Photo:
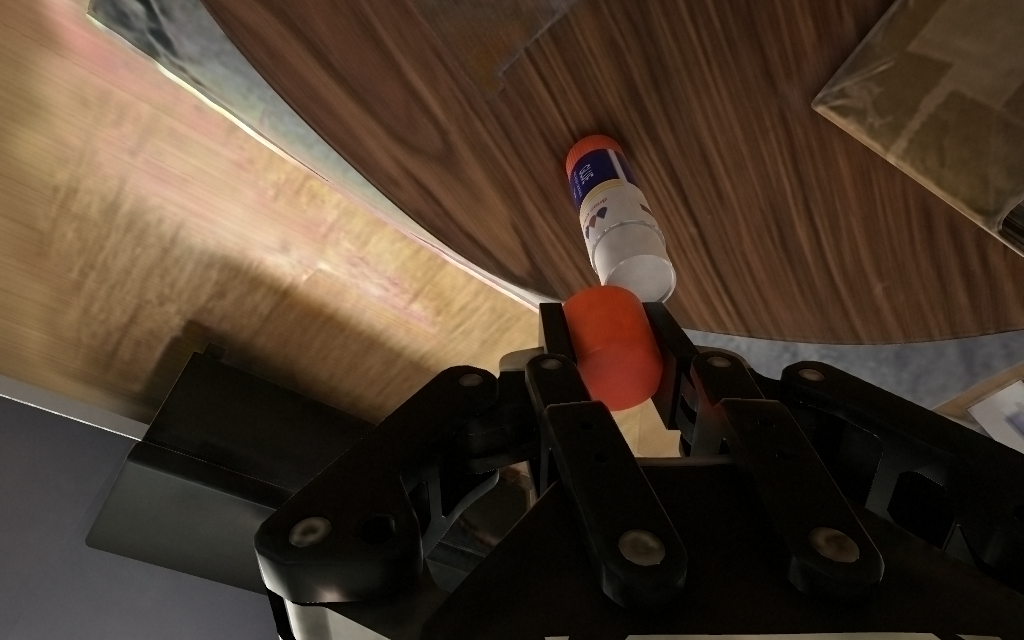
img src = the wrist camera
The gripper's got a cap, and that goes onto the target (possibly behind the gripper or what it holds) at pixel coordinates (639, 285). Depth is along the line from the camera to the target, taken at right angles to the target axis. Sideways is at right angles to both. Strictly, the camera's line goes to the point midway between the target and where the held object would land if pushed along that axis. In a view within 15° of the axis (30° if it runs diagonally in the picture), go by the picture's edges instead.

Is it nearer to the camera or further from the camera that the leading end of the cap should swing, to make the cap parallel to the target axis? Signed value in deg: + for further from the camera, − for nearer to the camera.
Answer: 0
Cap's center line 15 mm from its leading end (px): (609, 354)
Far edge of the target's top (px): (647, 311)
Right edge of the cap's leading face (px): (643, 307)
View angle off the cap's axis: 41 degrees
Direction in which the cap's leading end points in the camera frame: [-0.05, -0.63, 0.78]
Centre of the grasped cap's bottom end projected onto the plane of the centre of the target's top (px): (591, 287)
